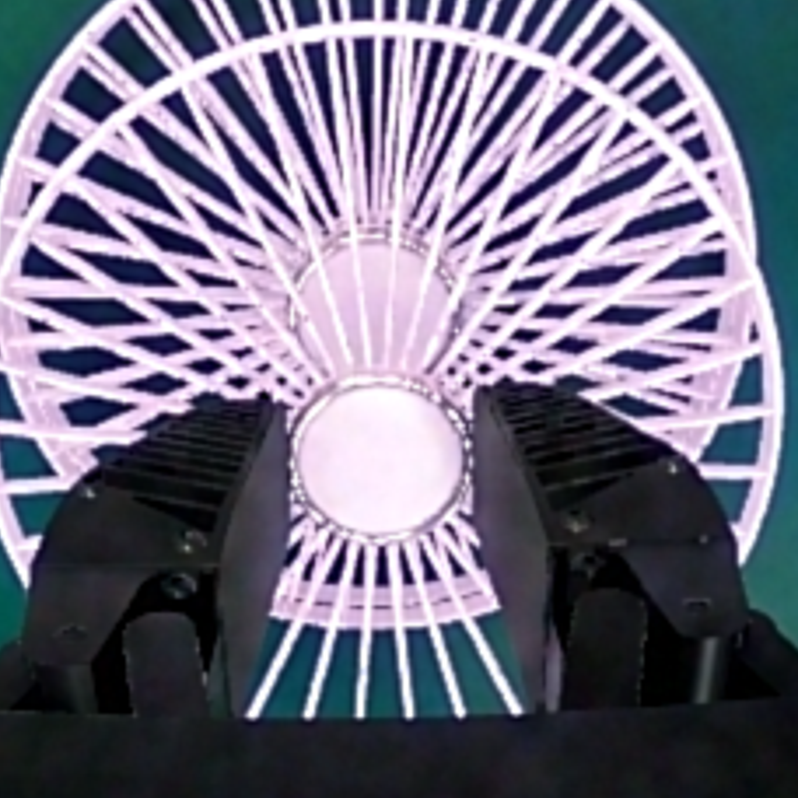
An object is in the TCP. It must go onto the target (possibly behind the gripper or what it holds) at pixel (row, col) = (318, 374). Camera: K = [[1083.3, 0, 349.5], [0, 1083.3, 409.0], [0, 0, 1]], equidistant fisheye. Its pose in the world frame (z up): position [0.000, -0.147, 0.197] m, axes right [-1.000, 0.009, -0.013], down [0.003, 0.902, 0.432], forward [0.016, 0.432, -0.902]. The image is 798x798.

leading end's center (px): [379, 435]
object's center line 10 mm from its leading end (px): [379, 458]
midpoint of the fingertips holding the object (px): [379, 450]
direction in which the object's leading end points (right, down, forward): [0.02, -0.35, 0.94]
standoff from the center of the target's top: 7.9 mm
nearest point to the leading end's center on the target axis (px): [374, 335]
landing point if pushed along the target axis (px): [379, 416]
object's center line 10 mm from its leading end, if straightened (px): [380, 463]

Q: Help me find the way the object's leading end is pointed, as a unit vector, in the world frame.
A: [0.00, 0.09, -1.00]

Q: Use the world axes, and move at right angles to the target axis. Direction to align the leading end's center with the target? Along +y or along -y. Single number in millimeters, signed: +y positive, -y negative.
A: -18.8

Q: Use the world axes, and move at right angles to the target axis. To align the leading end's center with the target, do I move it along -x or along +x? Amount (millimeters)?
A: 0.9 mm +x

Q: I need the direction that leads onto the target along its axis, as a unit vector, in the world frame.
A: [0.00, 0.00, -1.00]

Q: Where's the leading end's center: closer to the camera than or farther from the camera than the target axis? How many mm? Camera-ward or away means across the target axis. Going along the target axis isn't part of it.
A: 18.8 mm farther

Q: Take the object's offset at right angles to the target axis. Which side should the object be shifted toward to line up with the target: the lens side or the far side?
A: the lens side

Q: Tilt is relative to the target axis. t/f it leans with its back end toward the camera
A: true

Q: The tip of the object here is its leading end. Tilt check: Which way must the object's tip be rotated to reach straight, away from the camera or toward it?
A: The tip must be rotated 5° toward the camera.
